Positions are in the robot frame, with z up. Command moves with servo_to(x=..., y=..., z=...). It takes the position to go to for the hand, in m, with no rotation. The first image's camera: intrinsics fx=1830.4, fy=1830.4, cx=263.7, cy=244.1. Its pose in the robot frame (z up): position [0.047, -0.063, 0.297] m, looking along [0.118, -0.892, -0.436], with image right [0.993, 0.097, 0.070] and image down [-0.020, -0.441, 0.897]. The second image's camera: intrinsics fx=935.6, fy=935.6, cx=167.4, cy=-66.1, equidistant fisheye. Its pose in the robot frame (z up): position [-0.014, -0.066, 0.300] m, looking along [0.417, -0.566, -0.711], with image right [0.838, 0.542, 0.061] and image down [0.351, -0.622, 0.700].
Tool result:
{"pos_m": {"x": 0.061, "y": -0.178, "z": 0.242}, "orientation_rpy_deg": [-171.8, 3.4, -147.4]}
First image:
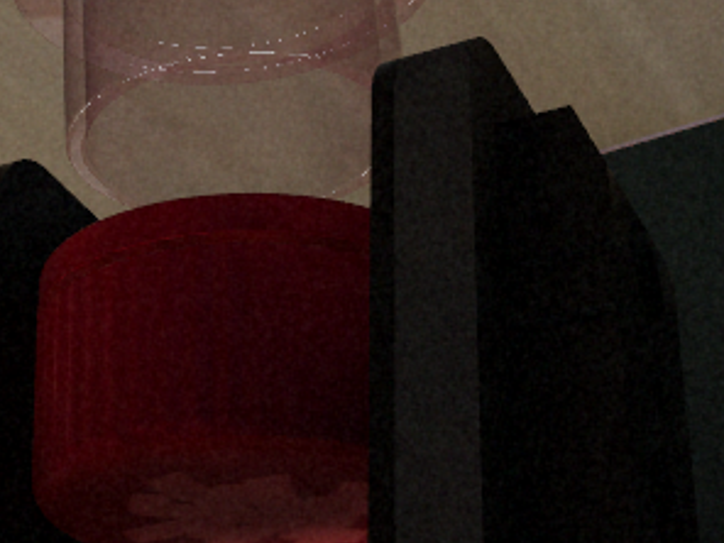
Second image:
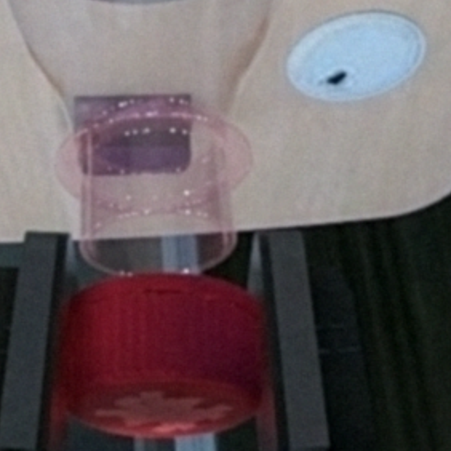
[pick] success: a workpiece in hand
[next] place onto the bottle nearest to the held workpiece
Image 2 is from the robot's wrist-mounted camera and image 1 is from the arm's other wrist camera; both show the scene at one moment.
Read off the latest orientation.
[-171.8, 3.4, -147.4]
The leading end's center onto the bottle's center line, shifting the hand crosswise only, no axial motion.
servo_to(x=0.061, y=-0.178, z=0.242)
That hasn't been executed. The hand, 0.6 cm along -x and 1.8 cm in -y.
servo_to(x=0.055, y=-0.196, z=0.242)
